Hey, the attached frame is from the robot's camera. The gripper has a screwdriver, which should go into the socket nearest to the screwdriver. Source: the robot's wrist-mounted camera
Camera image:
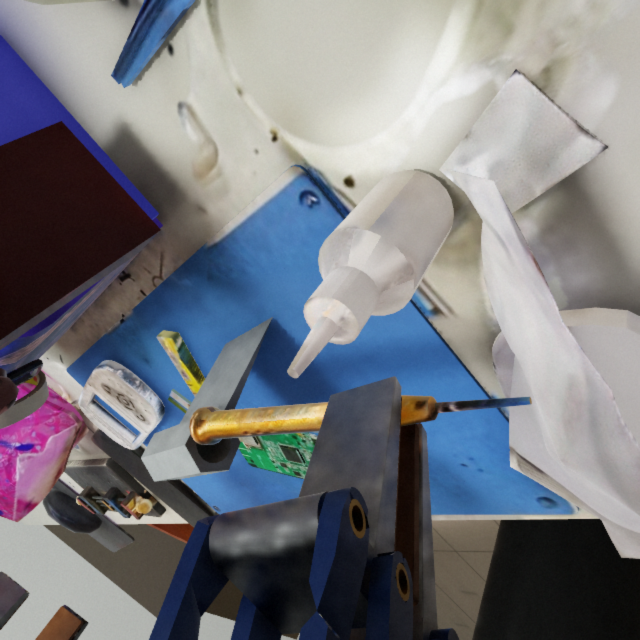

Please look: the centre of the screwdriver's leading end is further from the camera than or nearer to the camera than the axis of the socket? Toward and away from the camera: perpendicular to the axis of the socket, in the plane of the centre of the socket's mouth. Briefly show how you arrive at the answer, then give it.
Leading end at (202, 426), socket at (213, 443)
Gap along the axis ≈ 3.9 mm
Pushed straight in, it lands at (197, 427)
Its miss has a component of 11.5 px nearer to the camera
Scale that way ≈ 2.25 px/mm
Offset = 11.5 / 2.25 = 5.1 mm
So: Nearer
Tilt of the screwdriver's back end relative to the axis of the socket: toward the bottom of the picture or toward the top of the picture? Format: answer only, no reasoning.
Down
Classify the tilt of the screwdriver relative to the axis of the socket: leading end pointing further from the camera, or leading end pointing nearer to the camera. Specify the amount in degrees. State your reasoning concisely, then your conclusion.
Leading end at (202, 426)
50 mm back along its center line: (297, 418)
If it were straight, that would be at (268, 403)
The difference has a component of 26.4 px further from the camera
At about 2.42 px/mm, that's 26.4 / 2.42 = 10.9 mm
Its back end leans asin(10.9 / 50) = 13° that way, so its leading end points nearer to the camera
So: 13 degrees nearer
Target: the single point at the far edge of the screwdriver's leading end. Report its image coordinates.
(215, 421)
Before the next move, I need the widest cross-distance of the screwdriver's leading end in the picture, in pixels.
38
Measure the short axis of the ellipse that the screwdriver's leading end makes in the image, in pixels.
29
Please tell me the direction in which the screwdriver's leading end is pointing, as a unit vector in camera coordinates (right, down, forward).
[-0.80, 0.18, 0.58]
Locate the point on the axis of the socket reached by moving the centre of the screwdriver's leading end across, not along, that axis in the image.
(218, 442)
